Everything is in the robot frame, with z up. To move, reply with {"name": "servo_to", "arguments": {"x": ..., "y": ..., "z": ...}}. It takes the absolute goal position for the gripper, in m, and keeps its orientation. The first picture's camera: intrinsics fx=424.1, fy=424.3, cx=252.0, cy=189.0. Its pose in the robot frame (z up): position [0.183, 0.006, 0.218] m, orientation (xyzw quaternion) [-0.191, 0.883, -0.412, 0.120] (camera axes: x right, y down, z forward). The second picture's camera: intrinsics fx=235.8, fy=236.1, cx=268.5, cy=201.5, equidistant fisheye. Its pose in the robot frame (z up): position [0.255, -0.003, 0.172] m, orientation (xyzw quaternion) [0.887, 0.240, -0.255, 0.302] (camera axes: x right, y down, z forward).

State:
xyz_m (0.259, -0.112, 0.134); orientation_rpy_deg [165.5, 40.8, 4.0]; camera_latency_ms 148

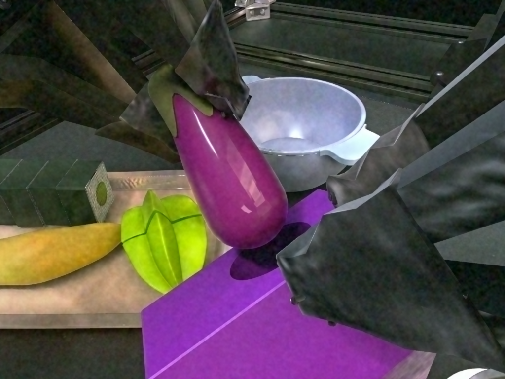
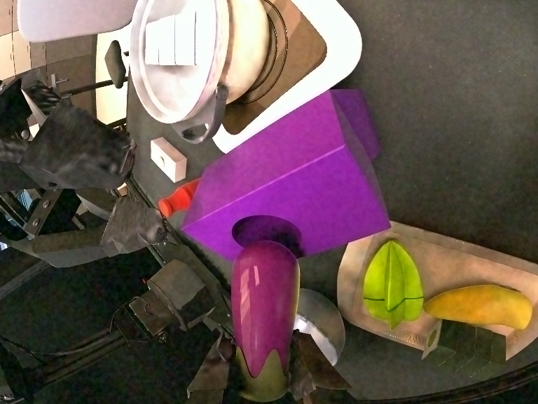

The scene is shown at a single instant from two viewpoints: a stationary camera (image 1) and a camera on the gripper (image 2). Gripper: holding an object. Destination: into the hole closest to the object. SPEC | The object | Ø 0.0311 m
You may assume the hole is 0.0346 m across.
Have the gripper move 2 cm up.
{"name": "servo_to", "arguments": {"x": 0.259, "y": -0.112, "z": 0.154}}

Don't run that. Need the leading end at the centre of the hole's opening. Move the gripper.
{"name": "servo_to", "arguments": {"x": 0.257, "y": -0.112, "z": 0.132}}
